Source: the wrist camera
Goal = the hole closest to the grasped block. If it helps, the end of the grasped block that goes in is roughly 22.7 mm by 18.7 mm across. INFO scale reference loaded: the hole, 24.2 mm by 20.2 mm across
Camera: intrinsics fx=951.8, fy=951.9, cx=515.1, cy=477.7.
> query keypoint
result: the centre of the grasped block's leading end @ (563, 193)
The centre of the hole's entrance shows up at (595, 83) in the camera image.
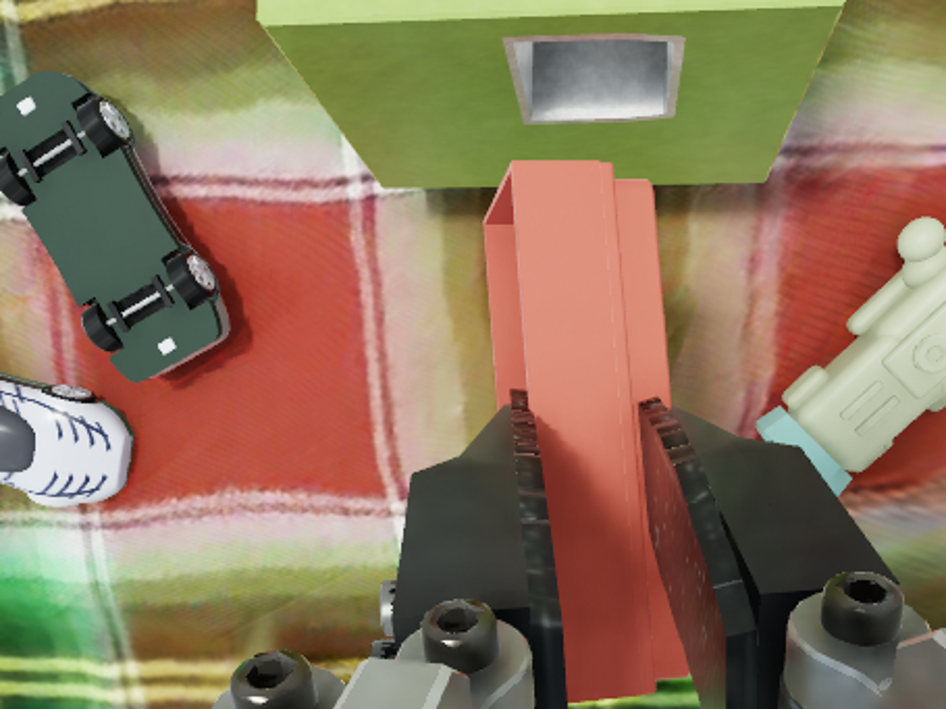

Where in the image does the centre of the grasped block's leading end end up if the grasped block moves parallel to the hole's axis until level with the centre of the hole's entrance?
(565, 82)

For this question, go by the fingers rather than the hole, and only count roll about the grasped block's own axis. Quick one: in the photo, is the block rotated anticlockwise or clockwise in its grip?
It's rotated clockwise in its grip.

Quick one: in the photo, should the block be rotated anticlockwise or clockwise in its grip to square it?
It should be rotated anticlockwise in its grip.

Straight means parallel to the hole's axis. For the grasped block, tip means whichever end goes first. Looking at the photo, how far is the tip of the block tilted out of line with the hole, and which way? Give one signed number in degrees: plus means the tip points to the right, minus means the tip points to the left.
-6°

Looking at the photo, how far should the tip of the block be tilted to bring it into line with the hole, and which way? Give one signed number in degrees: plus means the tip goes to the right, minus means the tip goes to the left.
6°

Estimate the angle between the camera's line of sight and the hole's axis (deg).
66

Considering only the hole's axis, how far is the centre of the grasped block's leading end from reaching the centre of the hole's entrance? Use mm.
15.3 mm

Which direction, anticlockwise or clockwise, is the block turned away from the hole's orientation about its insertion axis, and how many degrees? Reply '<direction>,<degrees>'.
clockwise,17

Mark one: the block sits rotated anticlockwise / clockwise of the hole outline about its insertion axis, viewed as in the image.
clockwise

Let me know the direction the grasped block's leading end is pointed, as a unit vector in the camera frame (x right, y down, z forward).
[-0.07, -1.00, 0.06]

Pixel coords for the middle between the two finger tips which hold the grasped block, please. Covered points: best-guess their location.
(577, 416)

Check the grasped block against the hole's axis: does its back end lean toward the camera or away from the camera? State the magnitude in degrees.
1° toward

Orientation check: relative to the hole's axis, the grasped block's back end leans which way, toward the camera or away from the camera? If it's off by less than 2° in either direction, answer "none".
none

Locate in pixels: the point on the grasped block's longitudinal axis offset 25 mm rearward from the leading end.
(577, 373)

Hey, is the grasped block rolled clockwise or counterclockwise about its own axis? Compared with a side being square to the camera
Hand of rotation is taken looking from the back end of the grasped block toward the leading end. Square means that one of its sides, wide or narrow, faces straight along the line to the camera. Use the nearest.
Clockwise

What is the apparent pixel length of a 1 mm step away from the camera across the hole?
3.2

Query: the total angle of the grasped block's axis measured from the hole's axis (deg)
6
